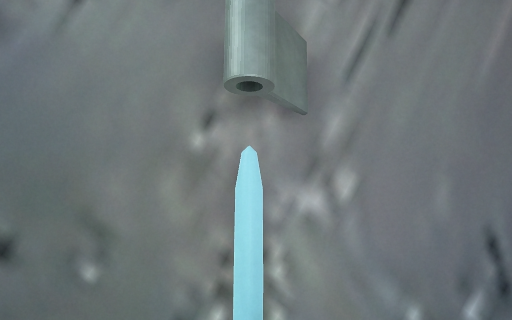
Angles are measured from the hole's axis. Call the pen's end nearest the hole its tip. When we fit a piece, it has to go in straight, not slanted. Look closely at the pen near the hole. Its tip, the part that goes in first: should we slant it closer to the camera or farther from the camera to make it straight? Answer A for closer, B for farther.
B
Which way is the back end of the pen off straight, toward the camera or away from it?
Away from the camera, by 5°.
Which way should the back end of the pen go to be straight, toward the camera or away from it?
Toward the camera, by 5°.
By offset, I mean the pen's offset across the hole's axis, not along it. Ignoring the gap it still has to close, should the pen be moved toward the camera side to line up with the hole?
No
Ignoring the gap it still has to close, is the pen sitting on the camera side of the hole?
Yes
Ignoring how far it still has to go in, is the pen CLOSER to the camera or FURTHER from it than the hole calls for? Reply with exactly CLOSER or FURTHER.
CLOSER
